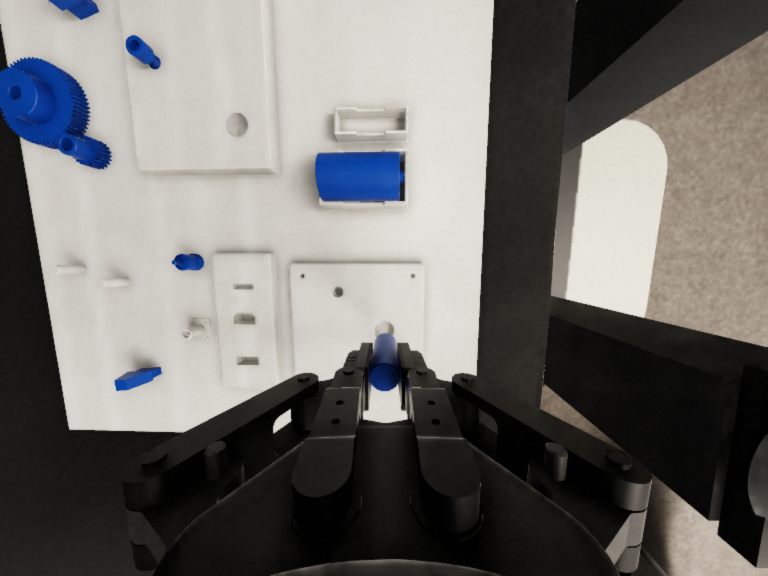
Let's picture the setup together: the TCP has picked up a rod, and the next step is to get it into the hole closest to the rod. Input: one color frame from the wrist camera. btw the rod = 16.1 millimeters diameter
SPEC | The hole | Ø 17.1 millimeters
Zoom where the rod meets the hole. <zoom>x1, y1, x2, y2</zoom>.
<zoom>340, 290, 440, 390</zoom>
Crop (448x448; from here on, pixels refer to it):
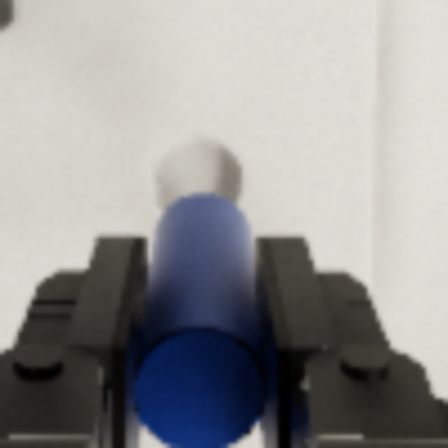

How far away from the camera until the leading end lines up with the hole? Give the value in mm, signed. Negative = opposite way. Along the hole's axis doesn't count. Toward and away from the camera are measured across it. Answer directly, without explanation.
-1.5

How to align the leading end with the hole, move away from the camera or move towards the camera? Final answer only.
towards

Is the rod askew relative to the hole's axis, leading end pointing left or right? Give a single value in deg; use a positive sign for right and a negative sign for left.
-1

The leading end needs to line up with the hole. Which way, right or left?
left

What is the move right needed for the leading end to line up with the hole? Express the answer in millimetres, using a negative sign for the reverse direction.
-2.4
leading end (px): (203, 240)
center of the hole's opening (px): (195, 181)
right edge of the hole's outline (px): (242, 186)
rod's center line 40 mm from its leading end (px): (200, 355)
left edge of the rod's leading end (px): (153, 235)
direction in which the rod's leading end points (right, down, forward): [0.01, -0.14, 0.99]
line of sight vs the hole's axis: 17°

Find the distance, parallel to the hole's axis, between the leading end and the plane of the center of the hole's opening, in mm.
Unclear at this size: probably 14 to 35 mm. A closer look would help.
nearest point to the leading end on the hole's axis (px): (189, 229)
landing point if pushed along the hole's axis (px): (207, 190)
